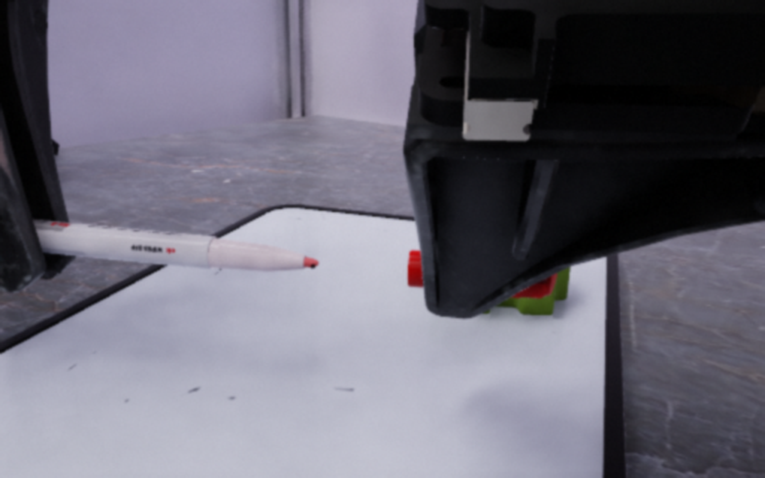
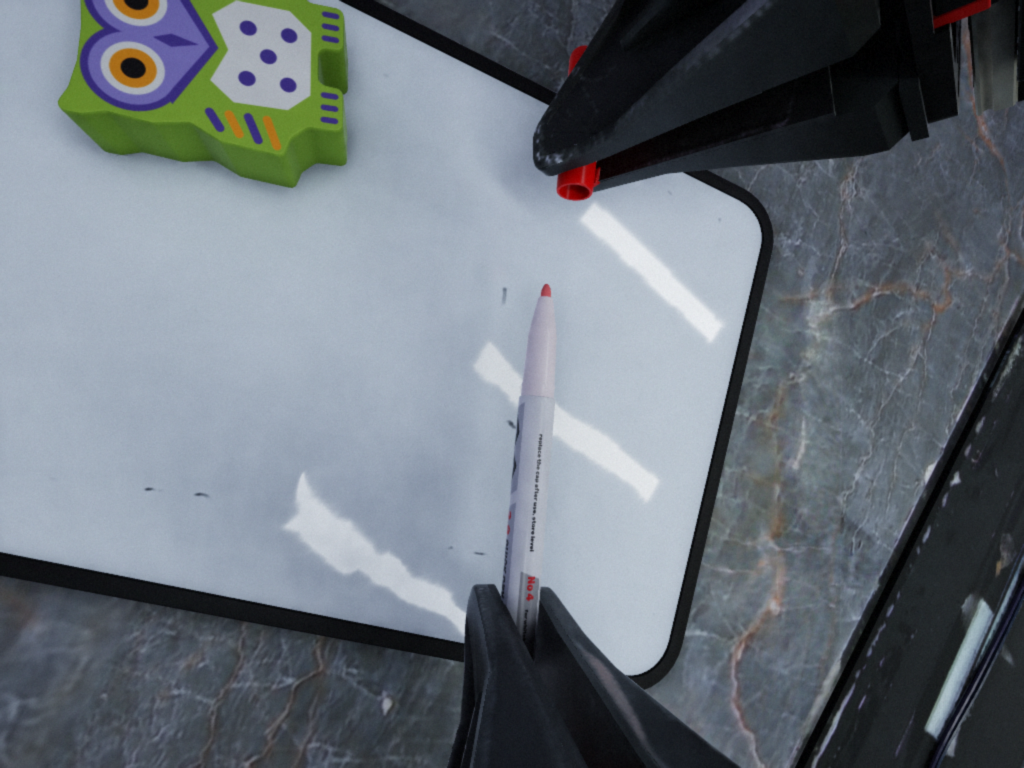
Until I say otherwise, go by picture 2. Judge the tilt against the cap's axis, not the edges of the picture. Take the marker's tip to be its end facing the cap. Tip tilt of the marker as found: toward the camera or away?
As found, the tip is tilted 3° away from the camera.
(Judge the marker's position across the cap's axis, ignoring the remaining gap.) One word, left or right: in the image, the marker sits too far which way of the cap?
left
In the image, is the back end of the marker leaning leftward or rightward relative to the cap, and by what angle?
Rightward, 2°
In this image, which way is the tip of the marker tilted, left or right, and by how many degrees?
Left, 2 degrees
